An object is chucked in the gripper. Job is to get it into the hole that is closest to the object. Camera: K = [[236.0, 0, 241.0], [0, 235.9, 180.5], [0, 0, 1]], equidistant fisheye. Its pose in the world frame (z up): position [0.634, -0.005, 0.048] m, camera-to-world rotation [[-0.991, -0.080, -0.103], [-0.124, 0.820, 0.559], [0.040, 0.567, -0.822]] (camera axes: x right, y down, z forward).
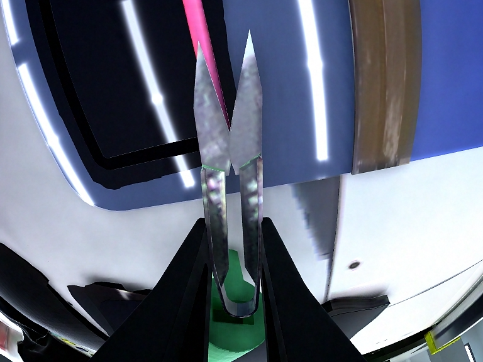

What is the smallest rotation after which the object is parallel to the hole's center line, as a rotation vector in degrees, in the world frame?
[-13, 3, -22]
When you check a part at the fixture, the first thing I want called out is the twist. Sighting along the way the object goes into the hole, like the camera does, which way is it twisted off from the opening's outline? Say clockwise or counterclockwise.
clockwise
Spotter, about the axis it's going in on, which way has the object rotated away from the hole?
Clockwise
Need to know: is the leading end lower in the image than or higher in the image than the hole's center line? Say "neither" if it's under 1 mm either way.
lower
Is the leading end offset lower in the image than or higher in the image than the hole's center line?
lower
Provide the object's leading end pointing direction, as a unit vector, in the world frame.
[-0.15, 0.96, 0.23]
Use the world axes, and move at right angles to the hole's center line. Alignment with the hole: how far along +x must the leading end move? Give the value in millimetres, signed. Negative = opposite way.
-0.3
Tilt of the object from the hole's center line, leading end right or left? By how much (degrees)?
right, 22°
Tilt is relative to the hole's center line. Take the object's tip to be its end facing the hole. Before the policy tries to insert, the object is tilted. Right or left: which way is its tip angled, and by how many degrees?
Right, 22 degrees
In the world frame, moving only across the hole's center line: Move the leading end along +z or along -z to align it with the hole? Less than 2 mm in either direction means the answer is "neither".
-z
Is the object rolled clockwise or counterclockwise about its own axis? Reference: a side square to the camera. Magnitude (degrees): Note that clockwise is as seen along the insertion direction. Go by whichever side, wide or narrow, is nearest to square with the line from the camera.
clockwise, 2°
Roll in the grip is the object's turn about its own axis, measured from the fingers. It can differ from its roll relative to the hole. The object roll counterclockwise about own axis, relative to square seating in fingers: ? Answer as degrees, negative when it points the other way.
1
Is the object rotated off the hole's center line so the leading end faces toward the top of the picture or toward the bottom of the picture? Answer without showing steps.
down
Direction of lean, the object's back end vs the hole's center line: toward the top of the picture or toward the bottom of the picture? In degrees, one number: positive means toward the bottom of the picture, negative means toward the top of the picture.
-12
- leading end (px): (241, 311)
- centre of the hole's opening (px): (233, 311)
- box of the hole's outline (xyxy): [212, 297, 254, 324]
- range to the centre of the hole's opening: 12.7 cm
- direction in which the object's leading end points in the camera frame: [0.03, 0.93, 0.37]
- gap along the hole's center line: 11.6 mm
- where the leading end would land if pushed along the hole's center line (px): (233, 320)
